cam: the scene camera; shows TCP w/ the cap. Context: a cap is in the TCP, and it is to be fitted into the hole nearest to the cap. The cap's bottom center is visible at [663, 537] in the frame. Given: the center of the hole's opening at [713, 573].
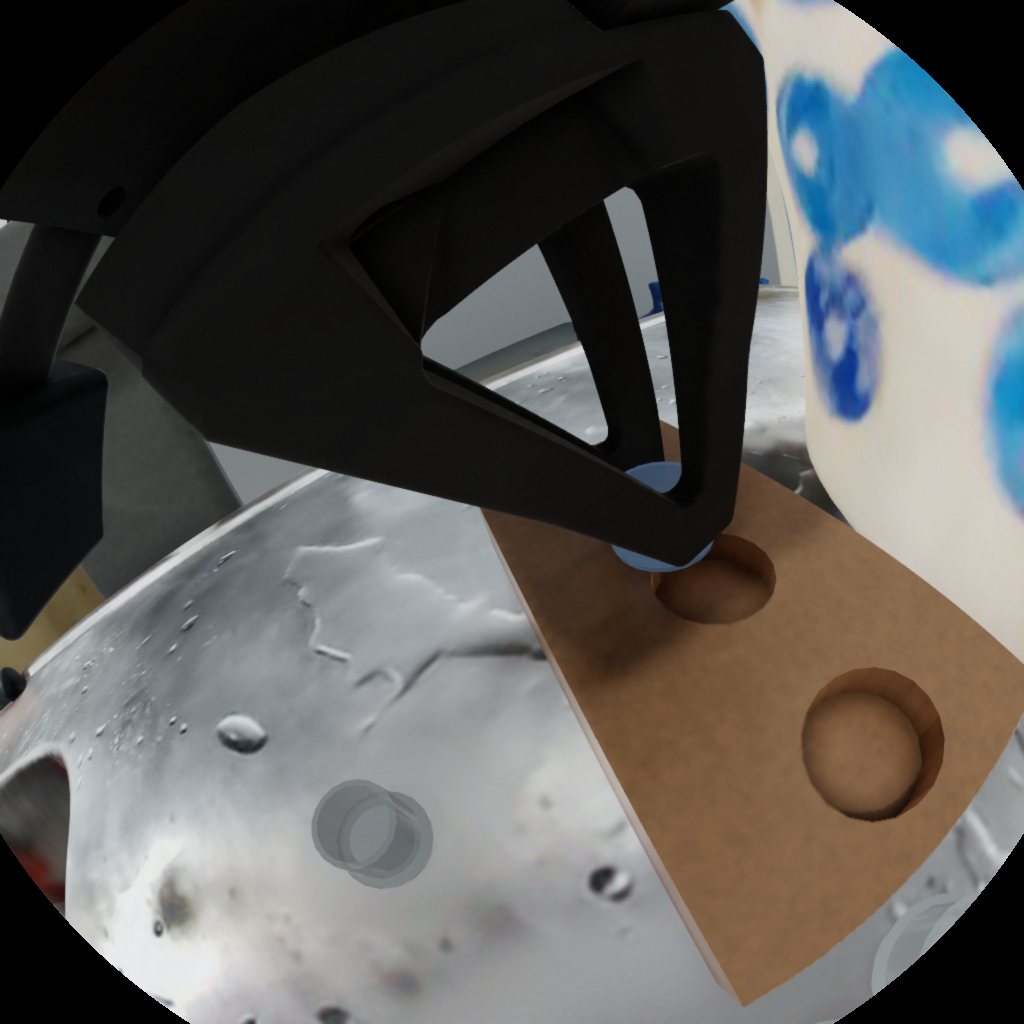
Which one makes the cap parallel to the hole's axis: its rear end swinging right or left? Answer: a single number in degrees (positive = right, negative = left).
0.7
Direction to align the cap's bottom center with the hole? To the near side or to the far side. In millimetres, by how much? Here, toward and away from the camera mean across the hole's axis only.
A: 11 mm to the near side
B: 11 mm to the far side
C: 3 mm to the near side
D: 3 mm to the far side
A
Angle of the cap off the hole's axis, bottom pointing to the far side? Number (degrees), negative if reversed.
-0.8
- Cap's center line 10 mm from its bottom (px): [659, 497]
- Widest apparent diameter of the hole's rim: 125 px
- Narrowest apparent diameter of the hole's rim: 91 px
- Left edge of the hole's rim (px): [650, 575]
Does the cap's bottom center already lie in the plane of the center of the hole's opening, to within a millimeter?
Yes
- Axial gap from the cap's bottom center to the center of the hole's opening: 1 mm
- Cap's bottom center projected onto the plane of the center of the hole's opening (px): [663, 540]
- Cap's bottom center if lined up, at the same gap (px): [713, 570]
